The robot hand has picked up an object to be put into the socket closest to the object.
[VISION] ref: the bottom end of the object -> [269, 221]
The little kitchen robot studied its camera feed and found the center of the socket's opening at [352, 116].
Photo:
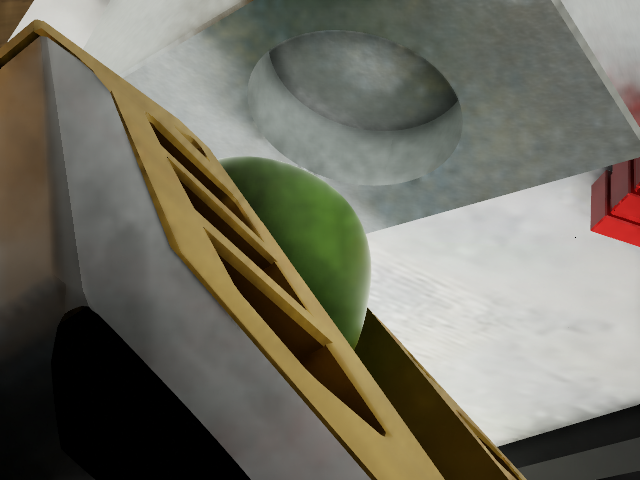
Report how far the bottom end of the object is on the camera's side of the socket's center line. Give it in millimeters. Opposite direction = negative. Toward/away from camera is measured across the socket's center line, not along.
1
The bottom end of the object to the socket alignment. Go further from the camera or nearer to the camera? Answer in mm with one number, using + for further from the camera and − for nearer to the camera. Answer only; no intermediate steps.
1
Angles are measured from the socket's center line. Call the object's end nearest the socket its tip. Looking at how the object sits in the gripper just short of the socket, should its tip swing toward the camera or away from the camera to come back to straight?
Its tip should swing 5° toward the camera.
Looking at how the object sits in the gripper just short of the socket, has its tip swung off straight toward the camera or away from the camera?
Its tip has swung 5° away from the camera.
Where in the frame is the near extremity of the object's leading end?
[285, 154]
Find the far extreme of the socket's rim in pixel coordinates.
[332, 179]
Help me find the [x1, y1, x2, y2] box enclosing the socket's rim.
[247, 30, 462, 185]
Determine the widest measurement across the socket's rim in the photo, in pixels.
219
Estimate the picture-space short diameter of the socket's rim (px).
149
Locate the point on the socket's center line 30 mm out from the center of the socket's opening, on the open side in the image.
[306, 294]
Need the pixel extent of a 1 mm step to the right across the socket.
6.9
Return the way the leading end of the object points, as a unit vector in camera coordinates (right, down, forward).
[0.20, -0.77, 0.61]
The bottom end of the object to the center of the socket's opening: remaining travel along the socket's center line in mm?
22 mm
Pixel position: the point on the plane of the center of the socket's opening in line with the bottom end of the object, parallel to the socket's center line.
[307, 99]
